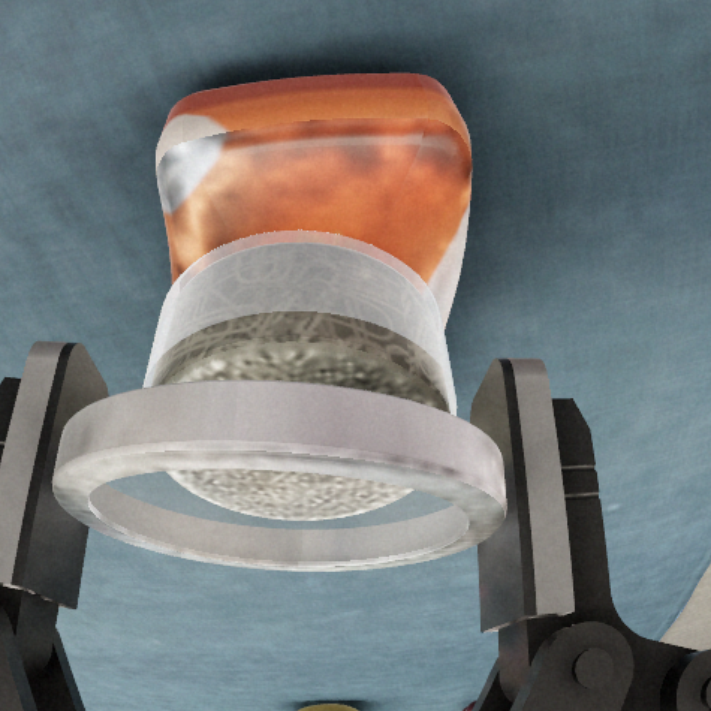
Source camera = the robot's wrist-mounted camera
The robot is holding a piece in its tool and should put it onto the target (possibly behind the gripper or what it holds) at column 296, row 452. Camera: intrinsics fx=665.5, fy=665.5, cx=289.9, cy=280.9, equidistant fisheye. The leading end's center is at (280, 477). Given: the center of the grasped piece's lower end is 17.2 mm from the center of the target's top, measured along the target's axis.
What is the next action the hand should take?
Tilt the piece's tail end 13.1° to the near side, pivoting on its leading end. Move the piece 2.3 mm right and 18.9 mm to the far side. Then push it straight on.
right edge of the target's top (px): (448, 456)
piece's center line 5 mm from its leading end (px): (278, 511)
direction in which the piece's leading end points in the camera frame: [0.05, -0.81, 0.58]
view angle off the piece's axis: 71.6°
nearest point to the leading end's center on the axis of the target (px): (293, 537)
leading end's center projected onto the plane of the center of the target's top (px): (285, 385)
